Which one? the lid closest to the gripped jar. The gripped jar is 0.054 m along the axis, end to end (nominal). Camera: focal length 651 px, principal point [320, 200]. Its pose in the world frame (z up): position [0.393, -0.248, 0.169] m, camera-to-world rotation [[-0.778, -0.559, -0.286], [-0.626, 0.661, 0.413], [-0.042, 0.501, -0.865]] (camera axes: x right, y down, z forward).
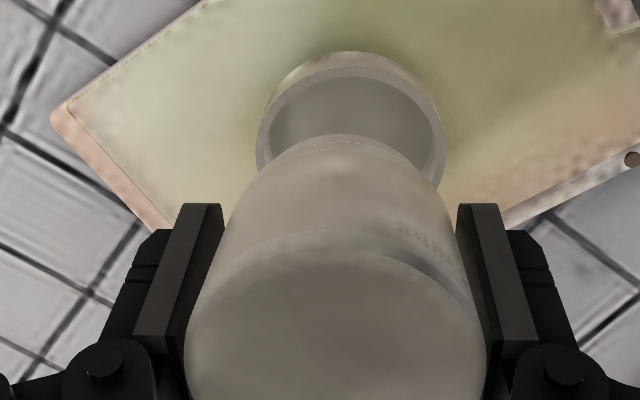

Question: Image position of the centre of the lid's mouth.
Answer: [350, 159]

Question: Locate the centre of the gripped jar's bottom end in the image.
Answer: [341, 220]

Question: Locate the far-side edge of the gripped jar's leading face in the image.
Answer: [340, 297]

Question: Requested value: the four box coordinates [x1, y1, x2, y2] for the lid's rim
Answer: [264, 76, 437, 231]

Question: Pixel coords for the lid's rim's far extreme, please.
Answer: [348, 232]

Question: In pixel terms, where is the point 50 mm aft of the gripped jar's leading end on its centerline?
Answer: [333, 362]

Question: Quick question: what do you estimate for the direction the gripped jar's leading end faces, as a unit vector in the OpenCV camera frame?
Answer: [0.05, -0.42, 0.90]

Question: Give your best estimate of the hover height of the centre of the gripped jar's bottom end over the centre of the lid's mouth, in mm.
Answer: 17 mm

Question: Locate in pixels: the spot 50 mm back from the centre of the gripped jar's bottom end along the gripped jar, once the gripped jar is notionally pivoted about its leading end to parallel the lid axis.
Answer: [336, 383]

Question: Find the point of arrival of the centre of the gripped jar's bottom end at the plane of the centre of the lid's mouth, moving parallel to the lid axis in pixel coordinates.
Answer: [342, 184]

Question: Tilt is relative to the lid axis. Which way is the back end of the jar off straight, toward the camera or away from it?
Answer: Toward the camera, by 5°.

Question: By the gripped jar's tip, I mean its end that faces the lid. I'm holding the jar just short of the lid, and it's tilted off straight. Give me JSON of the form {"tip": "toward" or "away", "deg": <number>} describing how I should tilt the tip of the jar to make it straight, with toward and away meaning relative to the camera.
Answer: {"tip": "toward", "deg": 5}

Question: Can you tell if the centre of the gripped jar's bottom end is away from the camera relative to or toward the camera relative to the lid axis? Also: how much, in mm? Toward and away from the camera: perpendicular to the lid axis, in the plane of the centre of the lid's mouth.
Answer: away, 7 mm

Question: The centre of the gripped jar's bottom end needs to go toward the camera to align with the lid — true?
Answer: yes

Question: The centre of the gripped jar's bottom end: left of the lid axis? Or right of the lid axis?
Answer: left

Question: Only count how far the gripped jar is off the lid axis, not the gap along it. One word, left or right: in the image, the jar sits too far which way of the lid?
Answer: left

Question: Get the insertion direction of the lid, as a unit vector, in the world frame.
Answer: [0.00, 0.00, -1.00]

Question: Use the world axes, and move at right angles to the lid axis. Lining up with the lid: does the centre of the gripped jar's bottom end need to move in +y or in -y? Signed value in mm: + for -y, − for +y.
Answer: 7

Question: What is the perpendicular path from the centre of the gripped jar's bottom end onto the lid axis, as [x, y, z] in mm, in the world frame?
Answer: [3.0, -6.7, 0.0]

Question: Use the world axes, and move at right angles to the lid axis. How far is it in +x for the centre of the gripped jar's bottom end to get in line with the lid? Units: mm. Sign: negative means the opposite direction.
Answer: 3

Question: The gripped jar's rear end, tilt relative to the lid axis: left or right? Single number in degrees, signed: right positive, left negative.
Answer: -1

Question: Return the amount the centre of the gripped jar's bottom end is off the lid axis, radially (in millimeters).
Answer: 7 mm
